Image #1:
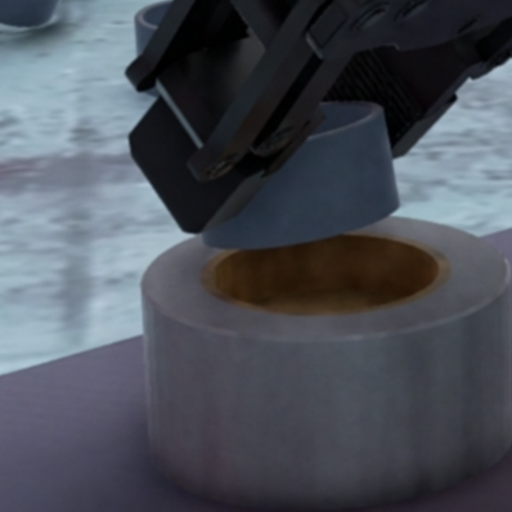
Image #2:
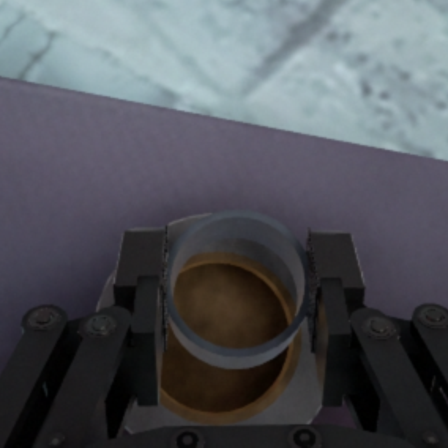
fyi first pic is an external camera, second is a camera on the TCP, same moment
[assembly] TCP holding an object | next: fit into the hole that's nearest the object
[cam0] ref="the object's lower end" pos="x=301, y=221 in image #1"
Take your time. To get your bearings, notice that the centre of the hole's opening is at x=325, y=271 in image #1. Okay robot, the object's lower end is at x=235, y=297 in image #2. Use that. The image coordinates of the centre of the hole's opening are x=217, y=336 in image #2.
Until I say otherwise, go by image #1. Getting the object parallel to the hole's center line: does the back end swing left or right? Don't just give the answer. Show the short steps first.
Leading end at x=301, y=221
10 mm back along its center line: x=288, y=155
If it were straight, that would be at x=298, y=156
The difference has a component of 10.1 px left
At about 6.87 px/mm, that's 10.1 / 6.87 = 1.5 mm
Its back end leans asin(1.5 / 10) = 9° that way, so its leading end points right
Answer: Right

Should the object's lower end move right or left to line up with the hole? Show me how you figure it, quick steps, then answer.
Leading end at x=301, y=221, hole at x=325, y=271
Gap along the axis ≈ 5.1 mm
Pushed straight in, it lands at x=302, y=253
Its miss has a component of 22.6 px left
Scale that way ≈ 6.86 px/mm
Offset = 22.6 / 6.86 = 3.3 mm
Answer: Right

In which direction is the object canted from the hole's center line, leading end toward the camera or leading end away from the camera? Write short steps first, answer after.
If it were straight, the object would be seen about 71° from end-on
It's seen about 78° from end-on
Its back end leans 78 - 71 = 7° away from the camera, so its leading end points toward the camera
Answer: Toward

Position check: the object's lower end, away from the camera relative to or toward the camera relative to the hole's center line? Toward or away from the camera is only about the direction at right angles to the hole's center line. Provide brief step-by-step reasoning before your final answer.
Leading end at x=301, y=221, hole at x=325, y=271
Gap along the axis ≈ 5.1 mm
Pushed straight in, it lands at x=302, y=253
Its miss has a component of 18.5 px away from the camera
Scale that way ≈ 2.3 px/mm
Offset = 18.5 / 2.3 = 8.0 mm
Answer: Away
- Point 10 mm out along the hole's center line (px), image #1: x=323, y=206
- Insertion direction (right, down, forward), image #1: [0.03, 0.94, 0.34]
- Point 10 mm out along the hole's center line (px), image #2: x=219, y=336
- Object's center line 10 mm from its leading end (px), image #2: x=237, y=286
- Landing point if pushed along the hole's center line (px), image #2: x=234, y=298

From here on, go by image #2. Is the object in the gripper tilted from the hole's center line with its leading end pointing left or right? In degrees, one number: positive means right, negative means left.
1
